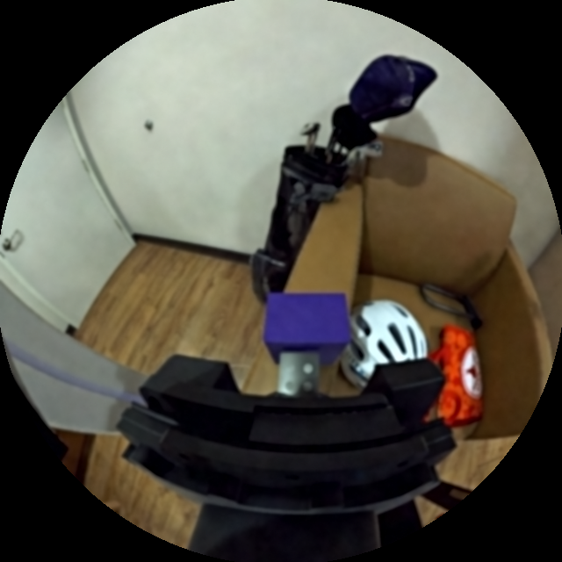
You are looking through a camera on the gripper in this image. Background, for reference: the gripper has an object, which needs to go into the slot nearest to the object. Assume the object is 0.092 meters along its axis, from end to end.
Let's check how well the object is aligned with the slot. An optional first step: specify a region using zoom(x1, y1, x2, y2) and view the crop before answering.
zoom(250, 320, 350, 420)
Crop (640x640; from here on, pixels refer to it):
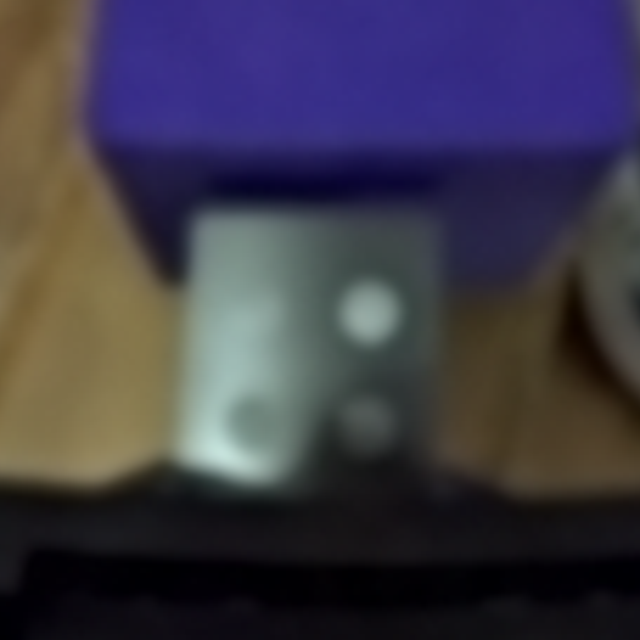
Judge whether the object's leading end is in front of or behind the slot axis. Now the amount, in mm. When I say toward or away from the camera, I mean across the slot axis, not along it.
Can't tell exactly from this view: somewhere between 11.0 mm in front and 2.0 mm behind. I'd look again from closer, or from another side.
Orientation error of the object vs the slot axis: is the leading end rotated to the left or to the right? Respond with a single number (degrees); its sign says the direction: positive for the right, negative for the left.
+0.2
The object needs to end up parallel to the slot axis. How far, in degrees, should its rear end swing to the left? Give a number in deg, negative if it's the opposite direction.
-0.2
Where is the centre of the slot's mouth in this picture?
(323, 183)
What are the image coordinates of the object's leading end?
(316, 216)
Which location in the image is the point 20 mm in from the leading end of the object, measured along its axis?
(311, 362)
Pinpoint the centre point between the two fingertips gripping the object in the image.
(296, 489)
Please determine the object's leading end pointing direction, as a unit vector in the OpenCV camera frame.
[0.06, -0.80, 0.59]
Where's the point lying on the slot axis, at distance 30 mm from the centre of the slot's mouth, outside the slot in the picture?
(317, 397)
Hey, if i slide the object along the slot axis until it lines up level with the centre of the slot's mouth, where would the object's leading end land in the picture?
(317, 175)
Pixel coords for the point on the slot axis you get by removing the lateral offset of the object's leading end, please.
(322, 223)
